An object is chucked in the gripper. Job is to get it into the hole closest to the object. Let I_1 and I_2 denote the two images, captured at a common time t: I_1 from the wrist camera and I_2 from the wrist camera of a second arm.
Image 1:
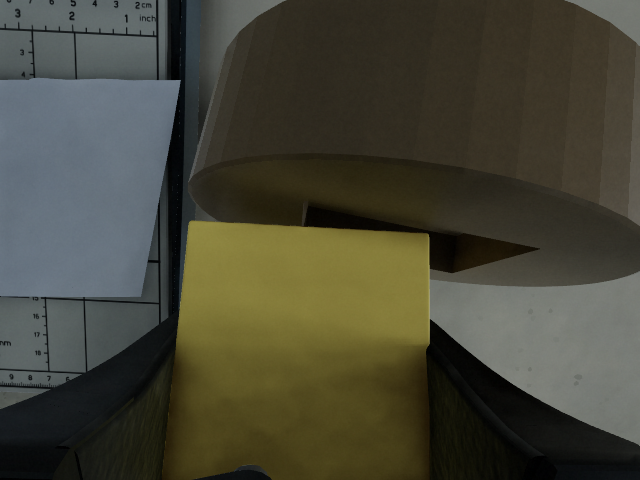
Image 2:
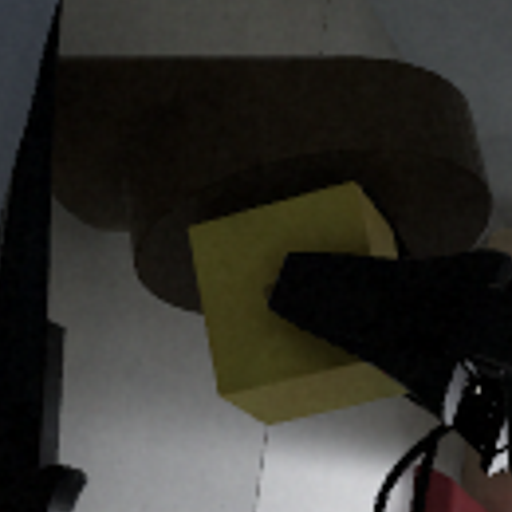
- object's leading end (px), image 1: (307, 245)
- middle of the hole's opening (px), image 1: (394, 245)
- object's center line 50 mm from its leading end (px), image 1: (299, 410)
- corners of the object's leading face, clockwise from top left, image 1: (187, 219), (430, 231), (382, 261), (227, 253)
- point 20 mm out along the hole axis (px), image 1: (384, 306)
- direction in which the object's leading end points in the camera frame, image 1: [0.04, -0.98, 0.18]
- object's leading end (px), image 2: (292, 227)
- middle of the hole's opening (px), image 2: (312, 243)
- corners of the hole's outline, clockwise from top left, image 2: (209, 231), (372, 185), (410, 254), (258, 294)
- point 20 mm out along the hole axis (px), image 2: (322, 292)
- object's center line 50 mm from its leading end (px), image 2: (320, 363)
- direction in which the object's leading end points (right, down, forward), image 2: [-0.15, -0.93, 0.33]
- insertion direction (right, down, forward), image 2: [-0.09, -0.88, 0.46]
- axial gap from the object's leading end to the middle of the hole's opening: 5.5 mm
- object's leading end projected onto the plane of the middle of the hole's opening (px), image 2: (289, 213)
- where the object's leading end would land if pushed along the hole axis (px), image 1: (310, 228)
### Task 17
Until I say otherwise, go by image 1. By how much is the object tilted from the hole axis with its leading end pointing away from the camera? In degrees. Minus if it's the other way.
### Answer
-1
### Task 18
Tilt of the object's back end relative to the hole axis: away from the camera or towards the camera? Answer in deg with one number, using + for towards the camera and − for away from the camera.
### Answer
-1
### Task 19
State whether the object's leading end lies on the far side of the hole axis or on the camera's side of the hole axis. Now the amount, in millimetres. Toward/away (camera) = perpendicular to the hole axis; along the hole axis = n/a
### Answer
camera's side, 1.8 mm
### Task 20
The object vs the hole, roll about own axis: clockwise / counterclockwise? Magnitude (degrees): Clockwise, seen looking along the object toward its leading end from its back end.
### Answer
0 degrees
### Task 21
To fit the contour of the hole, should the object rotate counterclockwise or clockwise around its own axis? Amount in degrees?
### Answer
0 degrees
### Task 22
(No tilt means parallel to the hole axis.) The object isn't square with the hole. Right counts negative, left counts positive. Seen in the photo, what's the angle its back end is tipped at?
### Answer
-9°
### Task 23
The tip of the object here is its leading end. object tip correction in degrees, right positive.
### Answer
9
